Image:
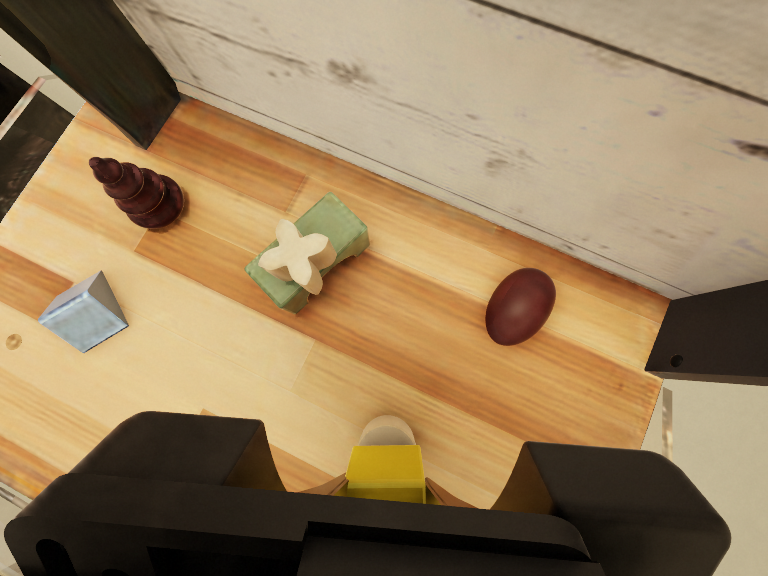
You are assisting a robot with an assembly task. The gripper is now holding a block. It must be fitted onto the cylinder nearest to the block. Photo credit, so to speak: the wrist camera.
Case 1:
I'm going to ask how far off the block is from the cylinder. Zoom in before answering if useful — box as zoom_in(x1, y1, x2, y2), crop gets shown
zoom_in(310, 380, 480, 550)
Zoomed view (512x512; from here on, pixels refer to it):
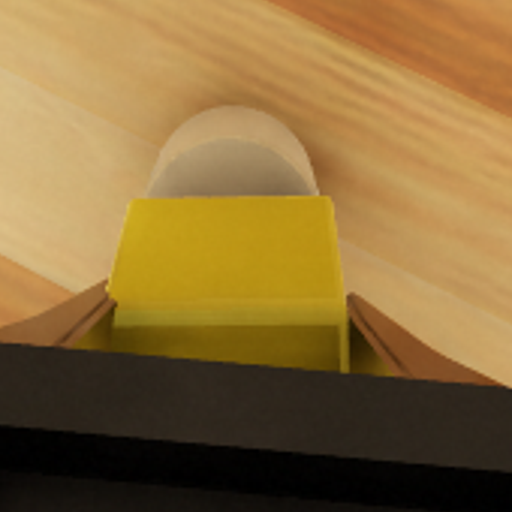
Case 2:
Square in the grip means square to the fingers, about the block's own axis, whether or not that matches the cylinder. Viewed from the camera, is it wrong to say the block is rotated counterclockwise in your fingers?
No
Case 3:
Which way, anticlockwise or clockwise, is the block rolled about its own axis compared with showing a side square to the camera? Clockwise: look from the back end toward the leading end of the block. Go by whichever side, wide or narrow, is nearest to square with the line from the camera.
Anticlockwise
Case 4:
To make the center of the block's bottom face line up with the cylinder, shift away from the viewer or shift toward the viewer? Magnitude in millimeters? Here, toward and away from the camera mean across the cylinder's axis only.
Toward, 6.2 mm
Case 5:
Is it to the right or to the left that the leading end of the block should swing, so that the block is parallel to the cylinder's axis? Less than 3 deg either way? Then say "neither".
neither
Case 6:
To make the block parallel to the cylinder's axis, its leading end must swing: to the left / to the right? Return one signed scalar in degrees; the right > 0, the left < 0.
0
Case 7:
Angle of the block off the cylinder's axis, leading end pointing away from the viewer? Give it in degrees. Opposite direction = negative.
-13
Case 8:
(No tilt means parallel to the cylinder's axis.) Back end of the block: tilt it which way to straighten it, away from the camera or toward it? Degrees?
Toward the camera, 13°
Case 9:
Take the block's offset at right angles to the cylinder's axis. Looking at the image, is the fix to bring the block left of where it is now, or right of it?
The fix is to bring it left.
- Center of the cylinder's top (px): (230, 236)
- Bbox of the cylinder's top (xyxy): [134, 136, 325, 339]
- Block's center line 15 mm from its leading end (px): (230, 357)
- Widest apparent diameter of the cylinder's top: 205 px
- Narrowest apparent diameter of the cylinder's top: 191 px
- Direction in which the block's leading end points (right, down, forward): [0.04, -0.02, 1.00]
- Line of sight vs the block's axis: 29 deg
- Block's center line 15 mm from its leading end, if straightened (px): (231, 331)
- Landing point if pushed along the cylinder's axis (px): (234, 281)
